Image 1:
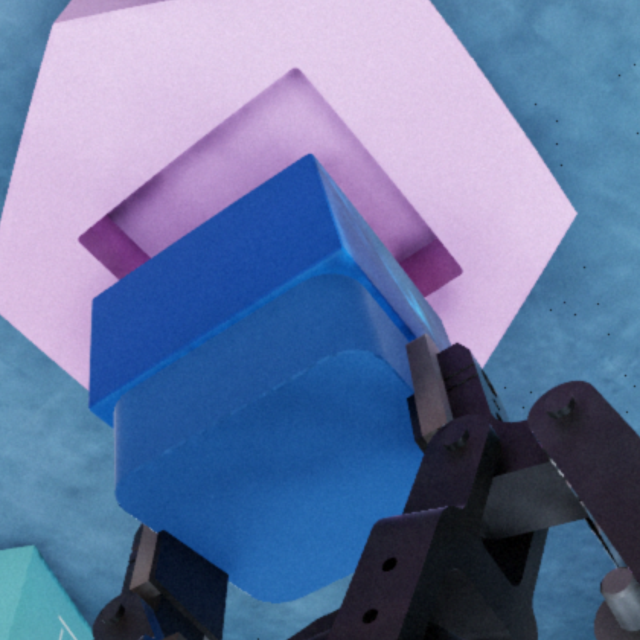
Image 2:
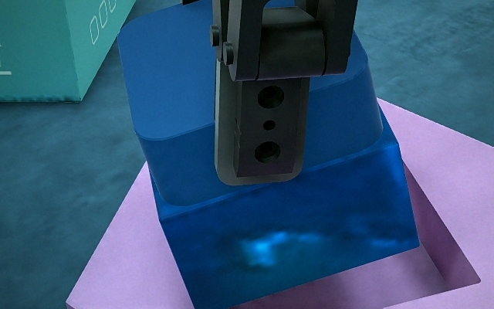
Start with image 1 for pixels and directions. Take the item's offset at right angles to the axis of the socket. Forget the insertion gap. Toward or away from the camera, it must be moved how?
Toward the camera

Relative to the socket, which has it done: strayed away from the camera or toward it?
away

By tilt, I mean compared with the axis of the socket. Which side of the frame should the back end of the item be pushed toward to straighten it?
Left

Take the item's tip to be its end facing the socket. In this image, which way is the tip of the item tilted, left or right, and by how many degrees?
Left, 6 degrees

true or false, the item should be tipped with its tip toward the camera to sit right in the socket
false

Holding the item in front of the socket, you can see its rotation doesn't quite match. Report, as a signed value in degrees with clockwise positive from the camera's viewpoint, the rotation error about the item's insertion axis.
+4 degrees

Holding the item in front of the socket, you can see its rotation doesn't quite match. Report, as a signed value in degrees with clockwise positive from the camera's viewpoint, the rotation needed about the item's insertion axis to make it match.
-4 degrees
